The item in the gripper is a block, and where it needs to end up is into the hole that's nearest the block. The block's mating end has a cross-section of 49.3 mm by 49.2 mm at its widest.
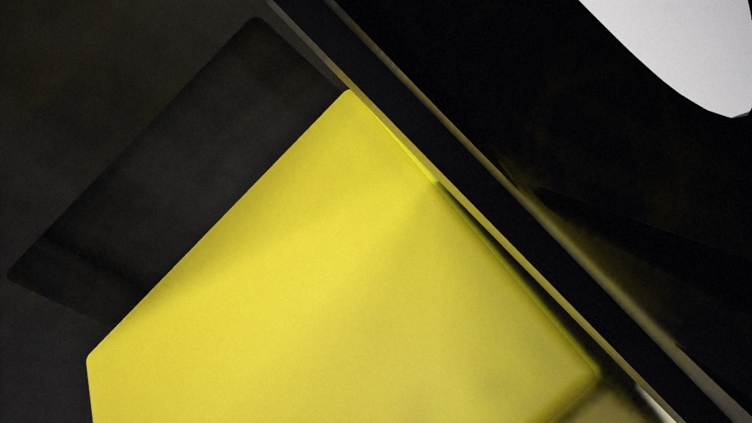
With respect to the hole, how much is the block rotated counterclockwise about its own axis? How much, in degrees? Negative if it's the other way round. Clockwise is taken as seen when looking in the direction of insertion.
-1
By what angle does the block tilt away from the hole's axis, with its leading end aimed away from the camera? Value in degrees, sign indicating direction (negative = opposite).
1
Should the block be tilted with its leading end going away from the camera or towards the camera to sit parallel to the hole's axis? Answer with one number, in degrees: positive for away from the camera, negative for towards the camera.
-1
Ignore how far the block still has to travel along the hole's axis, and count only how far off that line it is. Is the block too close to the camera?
No.
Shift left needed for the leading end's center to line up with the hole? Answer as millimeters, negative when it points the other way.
7
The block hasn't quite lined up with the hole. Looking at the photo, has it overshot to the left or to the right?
It has overshot to the right.
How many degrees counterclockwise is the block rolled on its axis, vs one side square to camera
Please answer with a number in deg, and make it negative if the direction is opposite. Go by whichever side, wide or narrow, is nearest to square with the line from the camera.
21
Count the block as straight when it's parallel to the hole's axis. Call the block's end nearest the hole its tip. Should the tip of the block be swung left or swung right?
It should be swung right.
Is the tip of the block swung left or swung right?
It's swung left.
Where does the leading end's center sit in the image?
[332, 301]
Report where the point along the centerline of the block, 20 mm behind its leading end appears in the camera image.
[387, 402]
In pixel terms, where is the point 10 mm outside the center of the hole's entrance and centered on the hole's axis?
[272, 281]
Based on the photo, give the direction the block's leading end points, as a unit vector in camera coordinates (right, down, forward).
[-0.38, -0.54, 0.75]
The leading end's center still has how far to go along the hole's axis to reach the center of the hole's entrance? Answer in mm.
14 mm
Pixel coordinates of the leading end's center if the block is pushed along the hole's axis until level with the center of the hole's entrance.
[308, 243]
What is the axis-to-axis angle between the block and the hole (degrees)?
4°
